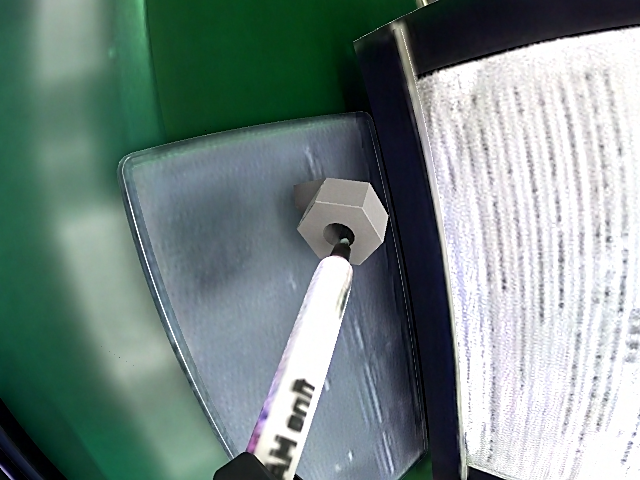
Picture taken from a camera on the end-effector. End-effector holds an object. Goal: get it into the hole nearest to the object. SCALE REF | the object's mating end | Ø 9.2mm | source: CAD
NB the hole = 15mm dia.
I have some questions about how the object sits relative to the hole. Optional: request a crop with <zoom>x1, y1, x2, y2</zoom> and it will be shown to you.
<zoom>290, 200, 390, 300</zoom>
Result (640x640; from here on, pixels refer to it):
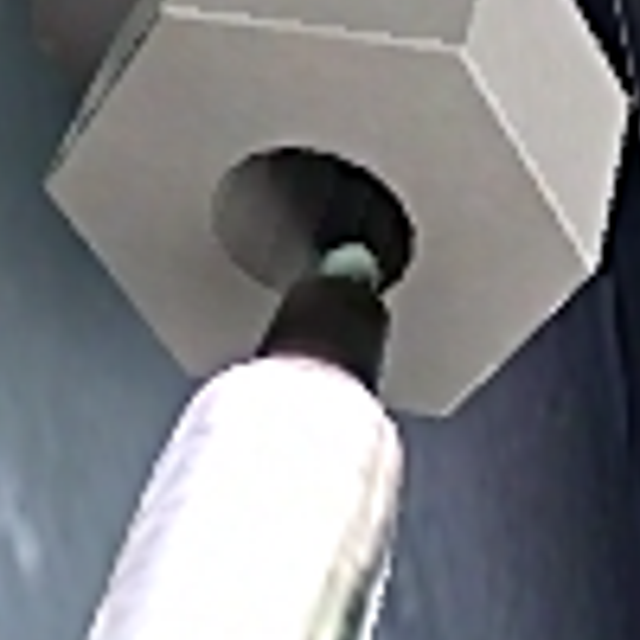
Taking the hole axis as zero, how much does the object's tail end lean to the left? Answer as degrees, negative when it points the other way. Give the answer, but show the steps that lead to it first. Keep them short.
Leading end at [355, 253]
30 mm back along its center line: [253, 569]
If it were straight, that would be at [251, 568]
The difference has a component of 2.6 px to the right
At about 15.83 px/mm, that's 2.6 / 15.83 = 0.2 mm
Its tail end leans asin(0.2 / 30) = 0° that way
Answer: 0
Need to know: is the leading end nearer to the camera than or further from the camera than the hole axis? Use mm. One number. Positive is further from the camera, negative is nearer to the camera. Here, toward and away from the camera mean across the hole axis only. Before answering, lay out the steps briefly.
Leading end at [355, 253], hole at [311, 228]
Gap along the axis ≈ 0.1 mm
Pushed straight in, it lands at [356, 251]
Its miss has a component of 7.4 px further from the camera
Scale that way ≈ 9.89 px/mm
Offset = 7.4 / 9.89 = 0.7 mm
Answer: 0.7
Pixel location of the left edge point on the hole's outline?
[211, 195]
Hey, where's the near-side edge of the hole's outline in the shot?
[336, 154]
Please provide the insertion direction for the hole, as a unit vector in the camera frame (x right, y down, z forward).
[0.27, -0.66, 0.70]
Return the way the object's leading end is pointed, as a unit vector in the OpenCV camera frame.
[0.27, -0.67, 0.70]
